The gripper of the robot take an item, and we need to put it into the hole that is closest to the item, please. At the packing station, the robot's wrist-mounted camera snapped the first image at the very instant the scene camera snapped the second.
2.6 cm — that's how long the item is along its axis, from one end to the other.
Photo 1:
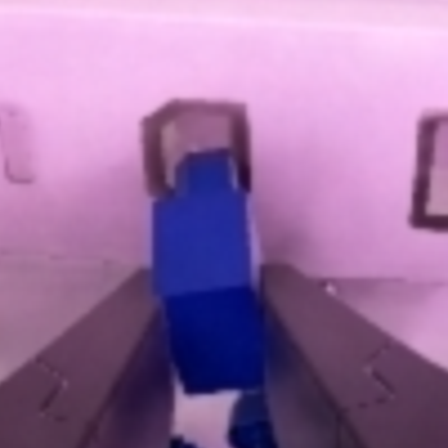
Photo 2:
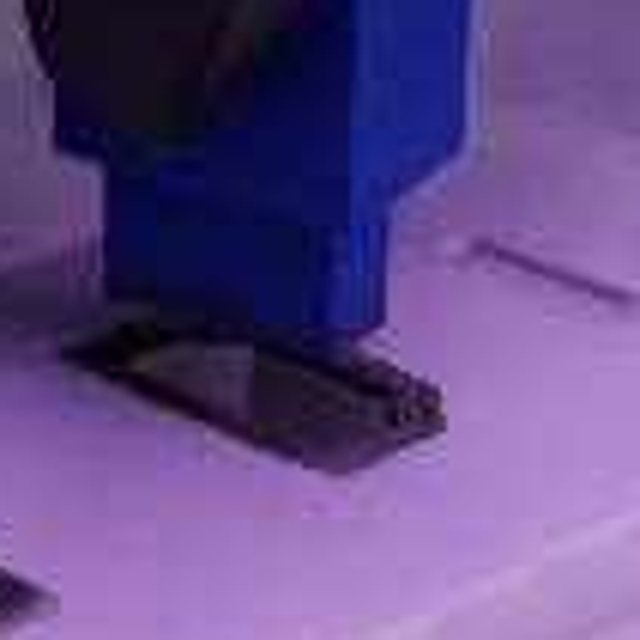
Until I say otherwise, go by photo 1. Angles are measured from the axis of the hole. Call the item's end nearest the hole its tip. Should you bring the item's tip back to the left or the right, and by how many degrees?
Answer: The right, 8°
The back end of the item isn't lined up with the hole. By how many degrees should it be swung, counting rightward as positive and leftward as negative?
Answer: -8°
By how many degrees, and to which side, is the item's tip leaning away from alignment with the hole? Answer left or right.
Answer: 8 degrees, left
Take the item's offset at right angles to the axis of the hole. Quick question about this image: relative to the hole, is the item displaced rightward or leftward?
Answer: It's displaced rightward.
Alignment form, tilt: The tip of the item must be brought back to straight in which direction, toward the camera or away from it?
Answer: The tip must be brought back 2° toward the camera.
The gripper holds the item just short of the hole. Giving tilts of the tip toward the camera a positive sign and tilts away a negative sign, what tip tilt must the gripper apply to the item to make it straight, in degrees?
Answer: +2°
